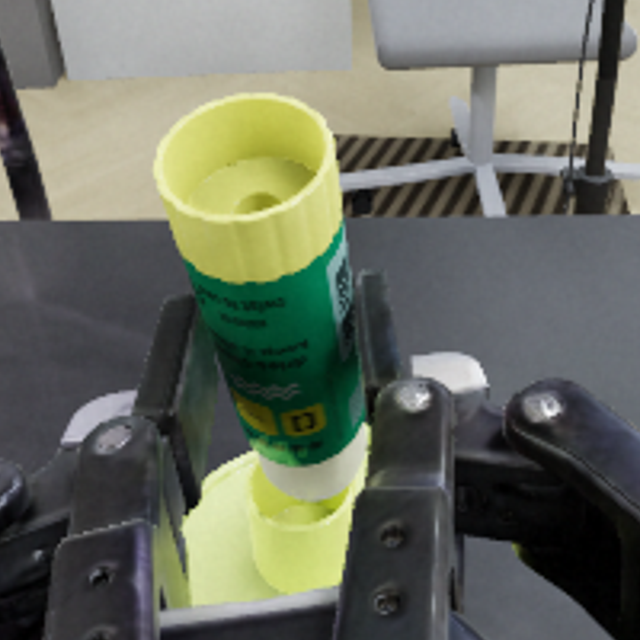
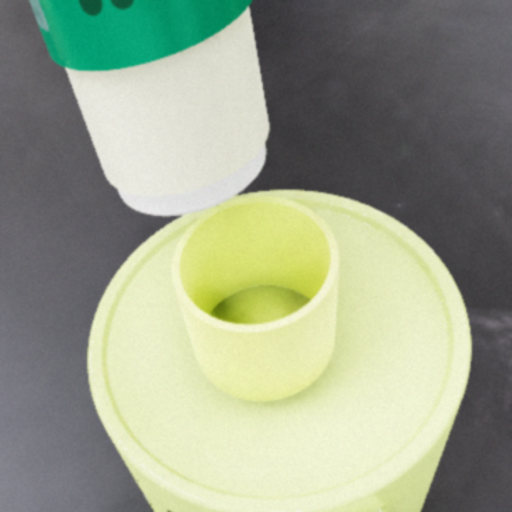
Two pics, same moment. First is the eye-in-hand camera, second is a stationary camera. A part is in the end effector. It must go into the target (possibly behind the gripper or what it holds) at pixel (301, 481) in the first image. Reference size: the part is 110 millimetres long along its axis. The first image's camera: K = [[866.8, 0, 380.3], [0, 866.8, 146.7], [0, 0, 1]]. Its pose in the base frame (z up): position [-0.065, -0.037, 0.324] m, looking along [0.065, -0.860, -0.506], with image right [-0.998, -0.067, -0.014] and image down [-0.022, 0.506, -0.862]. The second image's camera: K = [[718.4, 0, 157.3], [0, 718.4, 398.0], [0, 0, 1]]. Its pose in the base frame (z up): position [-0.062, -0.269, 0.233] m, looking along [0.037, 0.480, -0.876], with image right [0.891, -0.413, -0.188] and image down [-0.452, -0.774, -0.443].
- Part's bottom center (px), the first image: [314, 453]
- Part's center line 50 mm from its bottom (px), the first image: [289, 347]
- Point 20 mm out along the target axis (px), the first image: [296, 430]
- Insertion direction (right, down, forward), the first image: [0.01, 0.86, 0.51]
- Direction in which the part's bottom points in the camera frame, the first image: [0.05, 0.71, 0.71]
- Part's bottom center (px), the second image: [191, 171]
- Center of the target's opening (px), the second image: [253, 260]
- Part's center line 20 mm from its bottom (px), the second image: [159, 51]
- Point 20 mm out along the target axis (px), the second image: [244, 184]
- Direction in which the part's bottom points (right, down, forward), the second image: [0.27, 0.64, 0.72]
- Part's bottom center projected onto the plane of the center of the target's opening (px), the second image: [207, 248]
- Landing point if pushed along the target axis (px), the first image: [318, 505]

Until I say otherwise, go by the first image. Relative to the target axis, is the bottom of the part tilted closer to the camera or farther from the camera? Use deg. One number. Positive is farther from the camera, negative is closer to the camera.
14

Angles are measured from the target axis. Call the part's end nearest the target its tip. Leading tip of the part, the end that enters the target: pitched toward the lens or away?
Away

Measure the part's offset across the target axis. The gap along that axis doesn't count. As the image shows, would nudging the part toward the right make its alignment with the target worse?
Yes

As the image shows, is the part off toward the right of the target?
Yes

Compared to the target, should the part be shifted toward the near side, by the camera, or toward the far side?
Toward the far side, 8.4 mm.

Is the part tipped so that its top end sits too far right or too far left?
left

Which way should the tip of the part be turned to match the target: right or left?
Left

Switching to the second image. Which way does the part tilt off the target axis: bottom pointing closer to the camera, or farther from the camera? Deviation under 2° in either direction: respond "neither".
Closer

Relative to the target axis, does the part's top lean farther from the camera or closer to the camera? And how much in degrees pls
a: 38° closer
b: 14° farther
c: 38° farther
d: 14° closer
b
